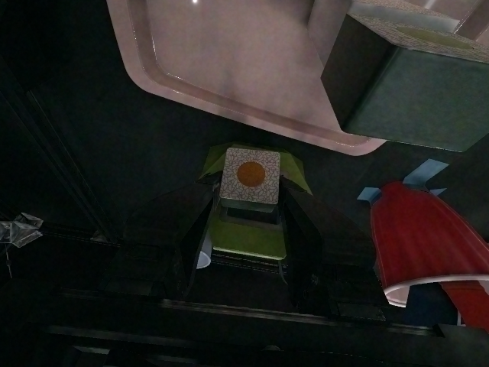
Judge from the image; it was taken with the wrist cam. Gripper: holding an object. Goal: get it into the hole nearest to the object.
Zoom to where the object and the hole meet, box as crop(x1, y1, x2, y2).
crop(170, 150, 300, 280)
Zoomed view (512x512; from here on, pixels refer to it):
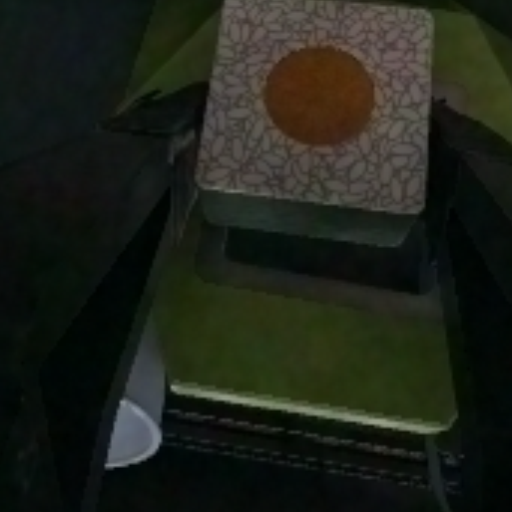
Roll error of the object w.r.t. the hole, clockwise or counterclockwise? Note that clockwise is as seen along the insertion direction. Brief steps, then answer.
Across its leading end, its midline runs from (217, 130) to (408, 152)
Matched to the hole, that would run from (218, 127) to (408, 155)
So it's rolled about 2° counterclockwise
So: counterclockwise
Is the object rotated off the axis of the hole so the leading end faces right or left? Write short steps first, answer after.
Leading end at (312, 141)
20 mm back along its center line: (318, 96)
If it were straight, that would be at (326, 96)
The difference has a component of 7.0 px left
At about 5.98 px/mm, that's 7.0 / 5.98 = 1.2 mm
Its tail end leans asin(1.2 / 20) = 3° that way, so its leading end points right
So: right
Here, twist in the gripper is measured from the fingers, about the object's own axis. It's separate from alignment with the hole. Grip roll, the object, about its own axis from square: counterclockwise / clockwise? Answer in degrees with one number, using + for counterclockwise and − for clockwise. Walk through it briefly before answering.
Across its leading end, its midline runs from (217, 130) to (408, 152)
Square in the fingers, that would run from (217, 131) to (408, 151)
So it's rolled about 1° clockwise
So: -1
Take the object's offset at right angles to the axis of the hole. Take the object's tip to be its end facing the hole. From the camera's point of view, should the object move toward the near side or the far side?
Toward the near side.
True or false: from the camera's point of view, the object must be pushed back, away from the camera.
False
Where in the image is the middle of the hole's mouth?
(339, 176)
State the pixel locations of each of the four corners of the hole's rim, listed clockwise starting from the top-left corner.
(255, 67), (447, 101), (432, 297), (219, 261)
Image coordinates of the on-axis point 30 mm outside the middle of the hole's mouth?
(366, 115)
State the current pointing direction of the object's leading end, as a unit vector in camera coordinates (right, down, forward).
[-0.03, 0.38, 0.92]
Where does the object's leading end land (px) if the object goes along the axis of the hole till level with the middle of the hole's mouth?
(308, 157)
